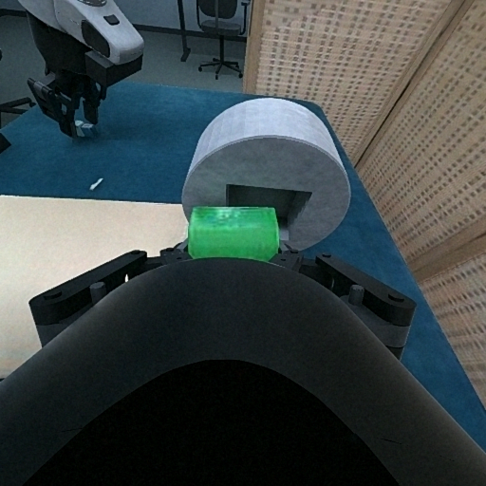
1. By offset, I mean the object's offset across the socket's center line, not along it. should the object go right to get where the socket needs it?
yes
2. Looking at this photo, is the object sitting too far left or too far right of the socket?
It's sitting too far left.
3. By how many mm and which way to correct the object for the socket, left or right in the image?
24.1 mm right
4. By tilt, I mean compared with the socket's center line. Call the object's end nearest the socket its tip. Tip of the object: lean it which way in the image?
Right
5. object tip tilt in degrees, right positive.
-4
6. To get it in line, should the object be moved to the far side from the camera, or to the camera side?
To the camera side, 13.6 mm.
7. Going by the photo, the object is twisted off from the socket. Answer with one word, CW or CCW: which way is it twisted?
CCW
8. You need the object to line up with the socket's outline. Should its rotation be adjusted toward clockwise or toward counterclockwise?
It should be adjusted toward clockwise.
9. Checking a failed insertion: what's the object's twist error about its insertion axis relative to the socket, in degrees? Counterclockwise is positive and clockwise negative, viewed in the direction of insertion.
3°
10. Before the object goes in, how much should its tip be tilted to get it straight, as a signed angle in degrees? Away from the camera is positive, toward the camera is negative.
-9°
